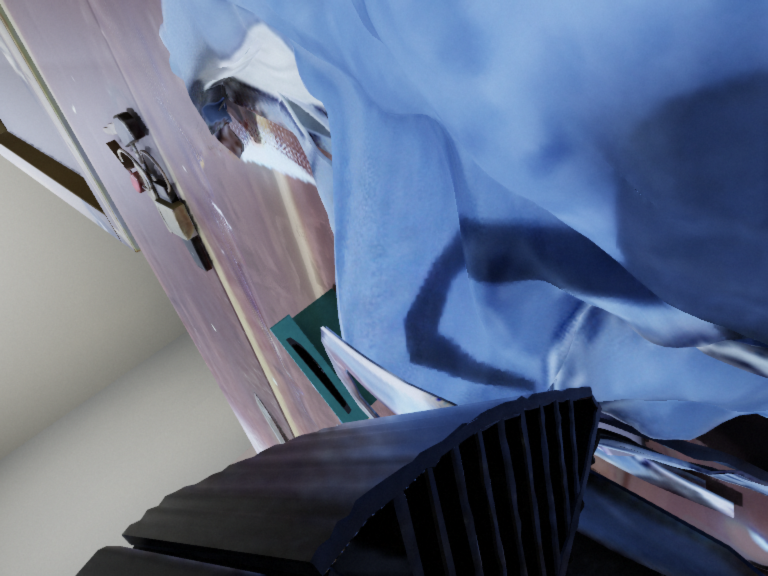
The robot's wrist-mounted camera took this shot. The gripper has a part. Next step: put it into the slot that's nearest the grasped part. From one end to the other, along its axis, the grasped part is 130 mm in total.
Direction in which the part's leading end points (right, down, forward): [-0.41, -0.02, 0.91]

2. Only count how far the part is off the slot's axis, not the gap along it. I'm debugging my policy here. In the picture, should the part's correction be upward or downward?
Upward

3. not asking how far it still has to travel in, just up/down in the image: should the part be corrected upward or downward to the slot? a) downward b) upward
b
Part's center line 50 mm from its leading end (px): (419, 421)

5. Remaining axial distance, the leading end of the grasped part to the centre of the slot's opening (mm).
Can't tell exactly when looking along the axis: roughly 93 to 122 mm. A look from the side would settle it.

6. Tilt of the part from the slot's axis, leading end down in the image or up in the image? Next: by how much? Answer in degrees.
Up, 9 degrees
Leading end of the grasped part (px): (343, 381)
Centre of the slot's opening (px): (320, 373)
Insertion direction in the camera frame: [-0.14, 0.15, 0.98]
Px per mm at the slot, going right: 1.9
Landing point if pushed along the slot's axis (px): (328, 376)
